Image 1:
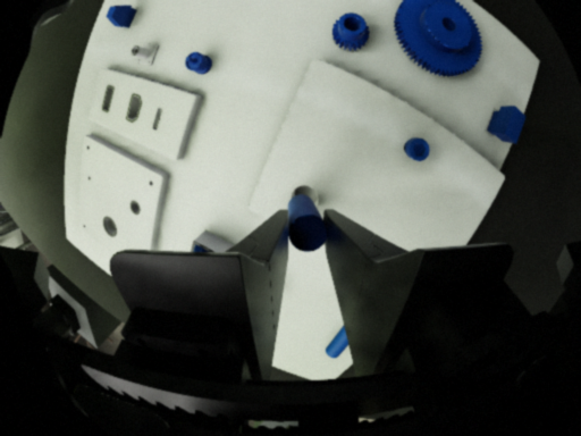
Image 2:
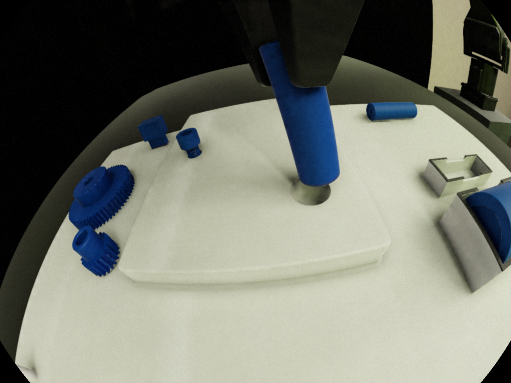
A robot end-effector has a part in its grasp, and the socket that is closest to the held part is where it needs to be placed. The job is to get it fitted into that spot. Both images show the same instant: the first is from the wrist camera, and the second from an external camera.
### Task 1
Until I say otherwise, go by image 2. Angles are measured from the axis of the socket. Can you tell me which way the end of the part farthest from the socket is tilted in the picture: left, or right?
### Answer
Left

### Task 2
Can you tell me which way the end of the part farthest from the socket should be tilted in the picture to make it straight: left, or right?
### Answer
Right

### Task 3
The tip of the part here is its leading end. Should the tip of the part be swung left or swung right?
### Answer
It should be swung left.

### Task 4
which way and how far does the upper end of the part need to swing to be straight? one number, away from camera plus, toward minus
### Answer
-4°

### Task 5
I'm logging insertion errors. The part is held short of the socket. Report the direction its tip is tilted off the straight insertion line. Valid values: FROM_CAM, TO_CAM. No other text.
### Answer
TO_CAM

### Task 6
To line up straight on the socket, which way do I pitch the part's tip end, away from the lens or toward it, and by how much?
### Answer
Away from the lens, 4°

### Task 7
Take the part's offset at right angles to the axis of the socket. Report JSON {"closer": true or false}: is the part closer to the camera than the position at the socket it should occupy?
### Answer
{"closer": false}

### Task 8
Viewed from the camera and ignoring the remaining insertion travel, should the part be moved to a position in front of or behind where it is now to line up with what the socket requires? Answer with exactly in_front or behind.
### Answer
in_front

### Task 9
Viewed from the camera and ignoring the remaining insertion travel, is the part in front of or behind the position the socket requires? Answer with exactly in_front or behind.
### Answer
behind

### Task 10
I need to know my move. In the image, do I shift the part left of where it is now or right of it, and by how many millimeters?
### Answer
Left of it, 3 mm

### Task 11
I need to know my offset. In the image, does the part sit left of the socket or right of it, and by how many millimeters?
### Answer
Right of it, 3 mm
